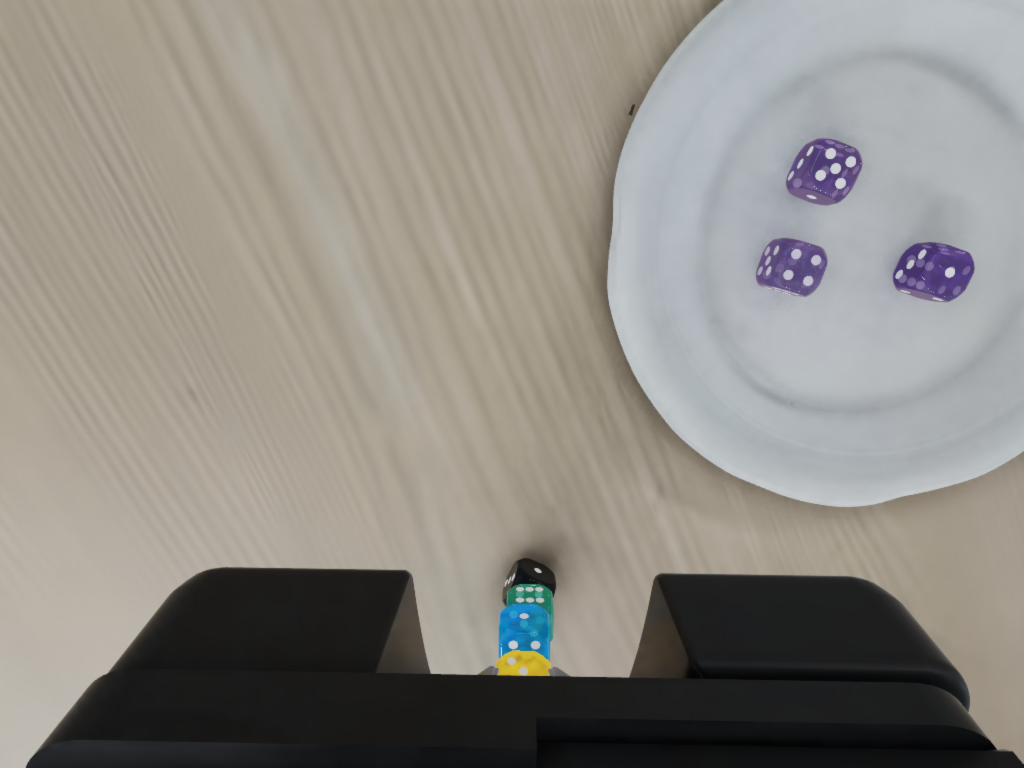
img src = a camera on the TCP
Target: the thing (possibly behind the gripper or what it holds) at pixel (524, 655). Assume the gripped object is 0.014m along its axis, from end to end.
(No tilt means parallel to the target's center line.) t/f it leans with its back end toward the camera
false
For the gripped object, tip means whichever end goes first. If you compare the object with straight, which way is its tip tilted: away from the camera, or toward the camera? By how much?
Toward the camera, 13 degrees
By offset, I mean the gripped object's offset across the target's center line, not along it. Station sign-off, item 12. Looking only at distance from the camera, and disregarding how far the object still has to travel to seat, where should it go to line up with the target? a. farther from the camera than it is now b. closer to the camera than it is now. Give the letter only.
b
